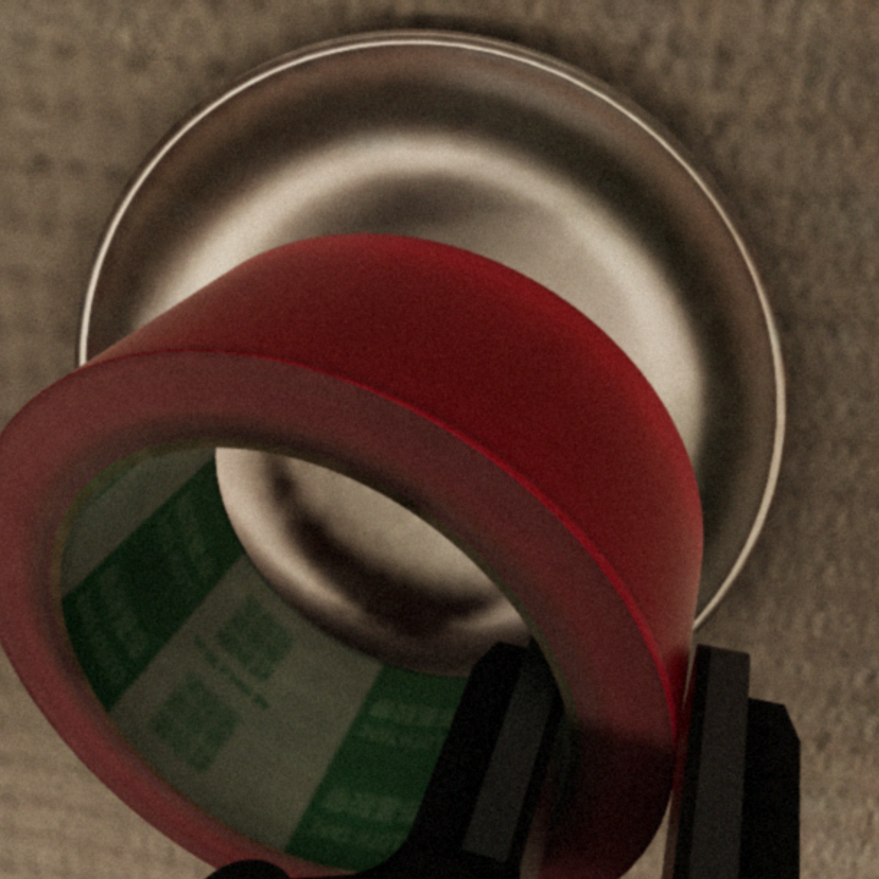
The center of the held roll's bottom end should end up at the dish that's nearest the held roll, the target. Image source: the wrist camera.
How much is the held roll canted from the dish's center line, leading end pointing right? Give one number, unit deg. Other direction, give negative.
+9
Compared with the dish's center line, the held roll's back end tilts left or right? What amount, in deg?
Left, 9°
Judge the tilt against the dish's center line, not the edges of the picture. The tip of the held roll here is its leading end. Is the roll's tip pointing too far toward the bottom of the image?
No
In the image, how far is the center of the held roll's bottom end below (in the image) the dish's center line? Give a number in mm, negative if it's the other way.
+11
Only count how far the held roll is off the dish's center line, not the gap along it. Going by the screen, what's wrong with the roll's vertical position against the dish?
It's low
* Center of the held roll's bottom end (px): [407, 516]
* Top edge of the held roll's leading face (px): [370, 229]
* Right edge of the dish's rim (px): [773, 439]
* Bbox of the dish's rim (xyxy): [88, 47, 772, 724]
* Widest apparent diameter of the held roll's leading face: 587 px
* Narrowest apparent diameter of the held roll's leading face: 449 px
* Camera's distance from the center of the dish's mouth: 17.3 cm
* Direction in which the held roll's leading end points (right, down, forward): [0.28, -0.50, 0.82]
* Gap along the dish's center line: 19 mm
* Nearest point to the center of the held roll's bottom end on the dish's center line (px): [392, 455]
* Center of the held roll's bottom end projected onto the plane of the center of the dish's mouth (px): [427, 481]
